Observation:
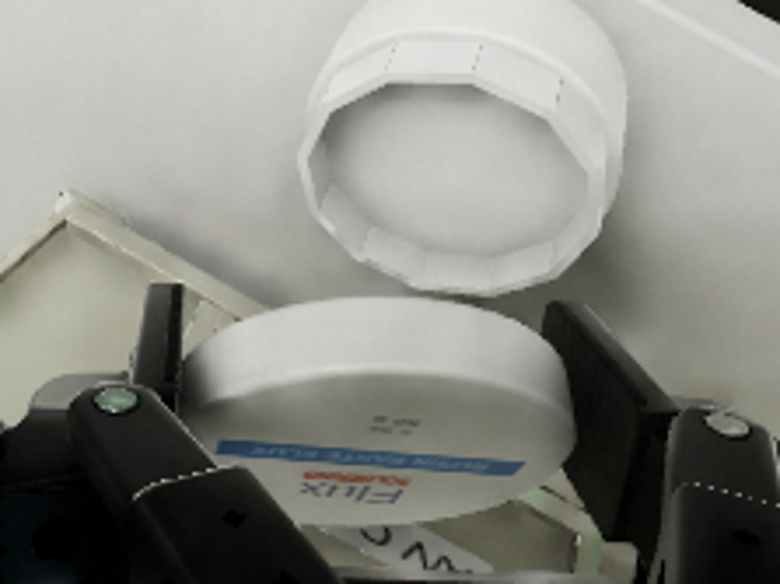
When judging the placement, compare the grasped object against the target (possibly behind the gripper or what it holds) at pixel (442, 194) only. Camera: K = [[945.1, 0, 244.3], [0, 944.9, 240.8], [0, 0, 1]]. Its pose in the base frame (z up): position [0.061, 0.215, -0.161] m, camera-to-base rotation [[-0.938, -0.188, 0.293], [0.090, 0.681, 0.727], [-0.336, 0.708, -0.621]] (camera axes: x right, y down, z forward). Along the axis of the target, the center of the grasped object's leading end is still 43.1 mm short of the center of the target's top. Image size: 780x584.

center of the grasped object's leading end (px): (363, 391)
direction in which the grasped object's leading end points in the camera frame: [0.01, -0.82, 0.57]
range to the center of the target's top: 18.2 cm
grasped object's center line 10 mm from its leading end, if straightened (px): (347, 442)
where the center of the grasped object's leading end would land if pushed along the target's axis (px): (421, 212)
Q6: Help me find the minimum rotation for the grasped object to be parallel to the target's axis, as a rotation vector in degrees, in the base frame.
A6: [9, 18, 0]
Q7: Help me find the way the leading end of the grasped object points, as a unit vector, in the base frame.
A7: [0.31, -0.15, -0.94]
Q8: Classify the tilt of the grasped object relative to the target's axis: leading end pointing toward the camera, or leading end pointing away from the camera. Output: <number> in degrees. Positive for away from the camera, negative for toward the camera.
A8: -6
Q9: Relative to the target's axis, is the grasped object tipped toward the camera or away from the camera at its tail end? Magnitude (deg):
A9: 6° away
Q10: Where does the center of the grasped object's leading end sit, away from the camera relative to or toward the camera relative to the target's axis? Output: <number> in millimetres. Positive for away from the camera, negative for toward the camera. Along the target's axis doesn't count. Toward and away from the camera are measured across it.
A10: 6.1
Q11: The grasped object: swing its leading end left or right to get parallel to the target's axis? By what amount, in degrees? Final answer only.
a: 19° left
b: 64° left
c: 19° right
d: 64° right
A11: c
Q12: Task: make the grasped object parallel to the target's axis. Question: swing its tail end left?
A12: yes
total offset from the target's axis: 6.8 mm
